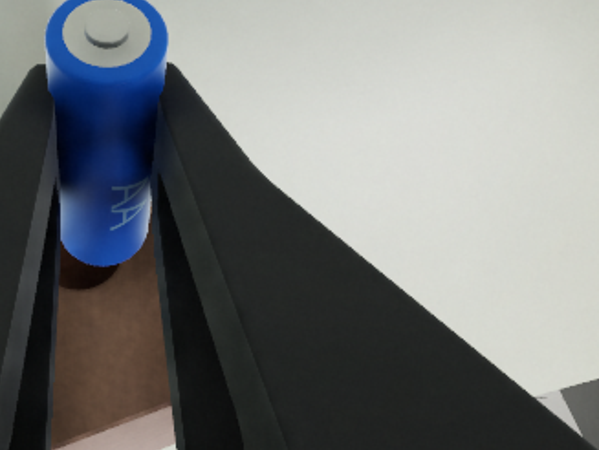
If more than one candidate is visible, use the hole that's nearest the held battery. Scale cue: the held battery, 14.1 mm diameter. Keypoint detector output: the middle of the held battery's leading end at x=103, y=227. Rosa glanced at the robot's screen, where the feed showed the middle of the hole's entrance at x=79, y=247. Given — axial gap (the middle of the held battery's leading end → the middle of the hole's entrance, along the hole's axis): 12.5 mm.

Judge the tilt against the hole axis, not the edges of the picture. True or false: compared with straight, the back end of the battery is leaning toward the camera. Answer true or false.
false
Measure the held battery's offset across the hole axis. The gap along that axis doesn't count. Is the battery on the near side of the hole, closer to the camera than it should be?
Yes
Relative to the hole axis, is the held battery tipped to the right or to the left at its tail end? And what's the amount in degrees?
0.1° right
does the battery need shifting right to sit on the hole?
no
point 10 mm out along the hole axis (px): x=78, y=222
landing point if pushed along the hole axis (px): x=102, y=258
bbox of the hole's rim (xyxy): [35, 207, 123, 289]
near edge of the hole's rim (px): x=79, y=290
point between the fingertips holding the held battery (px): x=103, y=95
